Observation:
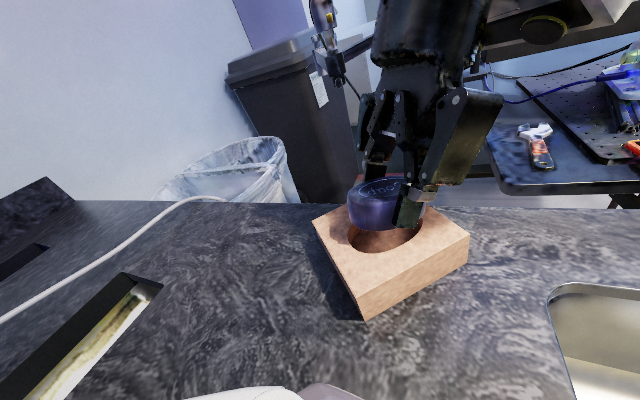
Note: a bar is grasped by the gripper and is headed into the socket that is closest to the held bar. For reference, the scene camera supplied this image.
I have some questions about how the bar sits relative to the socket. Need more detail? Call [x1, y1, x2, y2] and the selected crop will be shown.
[290, 140, 470, 320]
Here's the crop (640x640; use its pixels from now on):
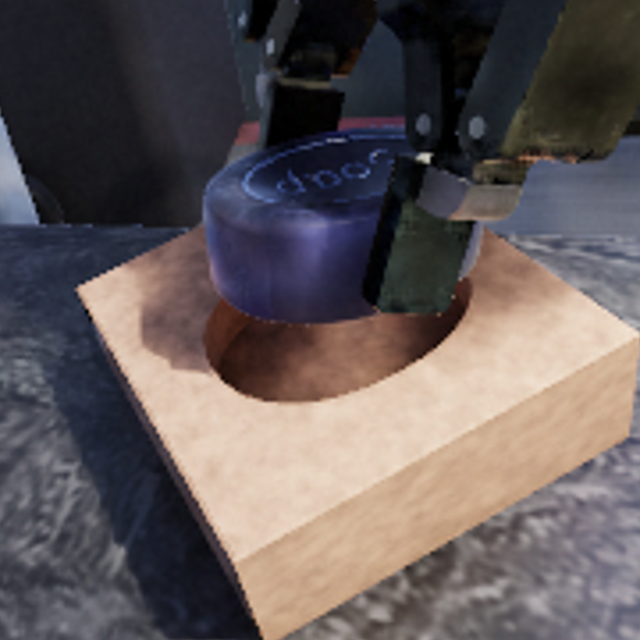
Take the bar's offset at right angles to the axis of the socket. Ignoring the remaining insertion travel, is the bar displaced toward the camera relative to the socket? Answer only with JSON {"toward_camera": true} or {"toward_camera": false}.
{"toward_camera": false}
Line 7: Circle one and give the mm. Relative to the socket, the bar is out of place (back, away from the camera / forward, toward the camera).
Back, away from the camera, 2.6 mm
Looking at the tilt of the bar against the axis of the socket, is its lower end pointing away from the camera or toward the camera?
Toward
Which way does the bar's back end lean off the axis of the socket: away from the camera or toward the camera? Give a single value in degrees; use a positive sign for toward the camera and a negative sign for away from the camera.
-11.9
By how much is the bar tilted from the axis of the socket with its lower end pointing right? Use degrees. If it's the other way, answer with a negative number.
-7.8
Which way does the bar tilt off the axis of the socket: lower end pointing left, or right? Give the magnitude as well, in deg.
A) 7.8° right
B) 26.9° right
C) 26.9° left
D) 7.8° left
D
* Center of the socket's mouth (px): (333, 308)
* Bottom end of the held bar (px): (343, 264)
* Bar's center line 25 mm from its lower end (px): (341, 182)
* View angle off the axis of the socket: 44.3°
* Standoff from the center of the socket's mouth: 13.5 mm
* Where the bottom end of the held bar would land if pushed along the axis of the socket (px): (349, 299)
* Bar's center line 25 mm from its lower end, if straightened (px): (330, 194)
